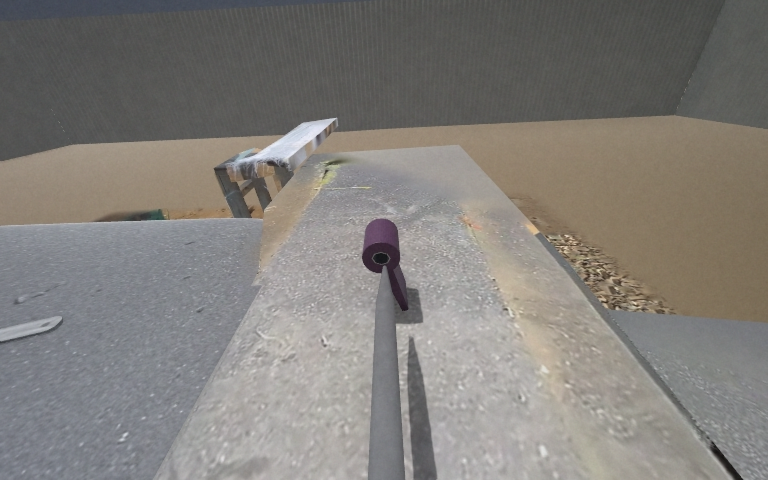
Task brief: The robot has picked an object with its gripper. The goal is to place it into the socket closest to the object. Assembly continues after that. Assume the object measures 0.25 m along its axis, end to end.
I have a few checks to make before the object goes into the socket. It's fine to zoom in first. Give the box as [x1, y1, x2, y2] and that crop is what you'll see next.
[340, 220, 440, 320]
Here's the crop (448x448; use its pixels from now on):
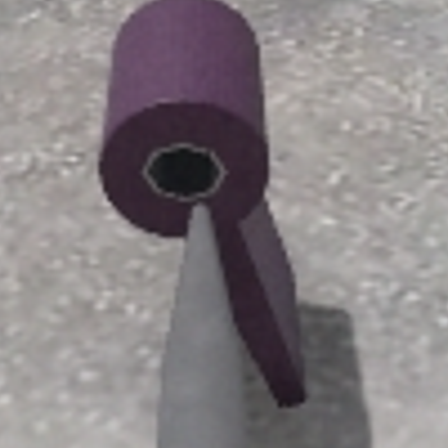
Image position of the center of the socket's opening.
[184, 172]
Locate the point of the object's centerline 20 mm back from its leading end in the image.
[201, 330]
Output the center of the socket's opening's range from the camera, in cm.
15.4 cm
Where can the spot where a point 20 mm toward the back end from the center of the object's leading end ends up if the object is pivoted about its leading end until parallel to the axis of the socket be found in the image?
[201, 329]
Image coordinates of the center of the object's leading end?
[200, 211]
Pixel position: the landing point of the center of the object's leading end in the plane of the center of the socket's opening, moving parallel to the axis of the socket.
[200, 160]
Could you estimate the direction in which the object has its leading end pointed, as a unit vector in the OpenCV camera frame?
[0.00, -0.52, 0.86]
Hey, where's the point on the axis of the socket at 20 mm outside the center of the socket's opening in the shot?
[182, 277]
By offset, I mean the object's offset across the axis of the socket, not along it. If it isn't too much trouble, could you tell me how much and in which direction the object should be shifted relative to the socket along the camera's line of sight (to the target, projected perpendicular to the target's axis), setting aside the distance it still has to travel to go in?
1.8 mm away from the camera
